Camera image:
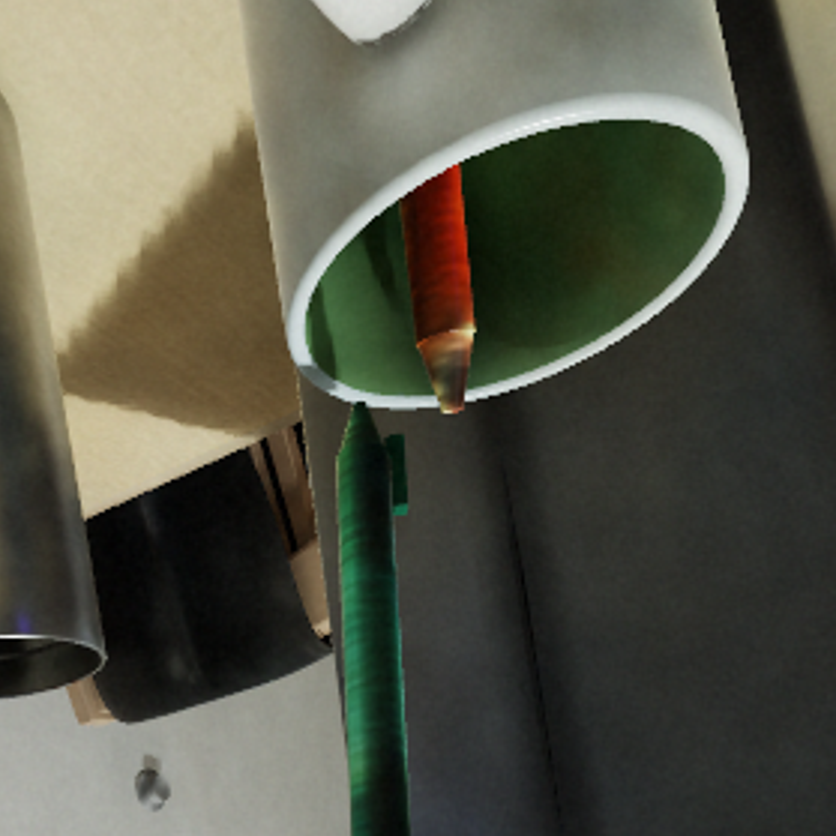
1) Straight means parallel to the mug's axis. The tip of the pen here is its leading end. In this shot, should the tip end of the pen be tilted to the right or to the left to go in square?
It should be tilted to the left.

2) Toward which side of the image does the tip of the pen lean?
Right

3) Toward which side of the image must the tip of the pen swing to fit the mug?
Left

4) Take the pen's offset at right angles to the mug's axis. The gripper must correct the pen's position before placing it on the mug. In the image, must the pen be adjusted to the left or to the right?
To the right

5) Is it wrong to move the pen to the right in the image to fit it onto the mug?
No

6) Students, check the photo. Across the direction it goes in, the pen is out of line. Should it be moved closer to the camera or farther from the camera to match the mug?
Closer

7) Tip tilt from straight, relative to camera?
13° away from the camera.

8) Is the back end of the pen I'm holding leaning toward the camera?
Yes.
